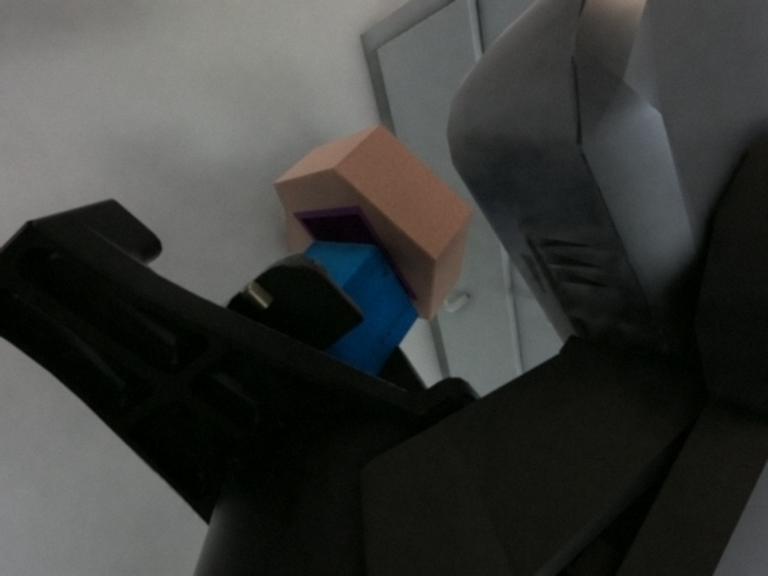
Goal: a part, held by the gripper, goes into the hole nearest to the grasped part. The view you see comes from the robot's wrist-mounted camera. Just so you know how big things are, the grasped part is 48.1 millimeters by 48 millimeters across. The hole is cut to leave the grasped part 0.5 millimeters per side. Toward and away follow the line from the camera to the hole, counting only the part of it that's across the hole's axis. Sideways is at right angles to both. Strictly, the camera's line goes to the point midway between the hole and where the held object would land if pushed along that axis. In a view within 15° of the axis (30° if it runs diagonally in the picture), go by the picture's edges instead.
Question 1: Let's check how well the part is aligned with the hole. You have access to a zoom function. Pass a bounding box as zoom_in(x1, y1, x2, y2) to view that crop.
zoom_in(250, 150, 470, 370)
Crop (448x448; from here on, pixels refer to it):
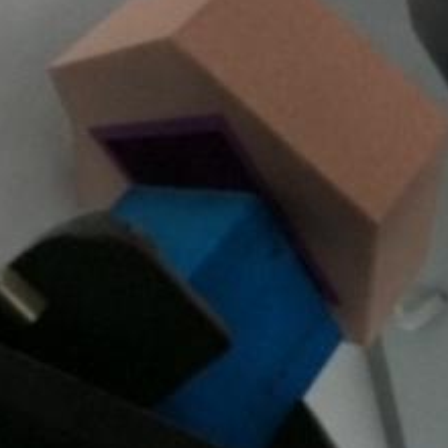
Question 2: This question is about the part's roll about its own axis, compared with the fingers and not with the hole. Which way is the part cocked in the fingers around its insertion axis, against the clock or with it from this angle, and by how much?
With the clock, 14.0°
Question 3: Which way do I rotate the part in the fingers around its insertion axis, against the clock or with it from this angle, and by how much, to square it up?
Against the clock, 14.0°
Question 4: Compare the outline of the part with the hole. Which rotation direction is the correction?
Counterclockwise
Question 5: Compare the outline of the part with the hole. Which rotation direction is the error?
Clockwise
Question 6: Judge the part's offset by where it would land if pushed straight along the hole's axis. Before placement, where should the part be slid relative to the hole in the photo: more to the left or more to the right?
It should be slid more to the left.
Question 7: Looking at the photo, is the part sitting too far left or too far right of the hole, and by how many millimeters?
Too far right, 12.1 mm
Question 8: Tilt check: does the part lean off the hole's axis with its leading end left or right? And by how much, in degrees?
0.6 degrees left
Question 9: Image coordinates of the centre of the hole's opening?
(211, 214)
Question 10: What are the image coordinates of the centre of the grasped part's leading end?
(237, 258)
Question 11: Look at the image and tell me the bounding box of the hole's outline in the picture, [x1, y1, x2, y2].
[102, 130, 326, 293]
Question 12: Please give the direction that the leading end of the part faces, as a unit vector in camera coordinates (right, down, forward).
[0.55, -0.72, 0.41]
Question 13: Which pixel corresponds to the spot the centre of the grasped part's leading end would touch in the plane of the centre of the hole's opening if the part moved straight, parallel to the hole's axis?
(244, 250)
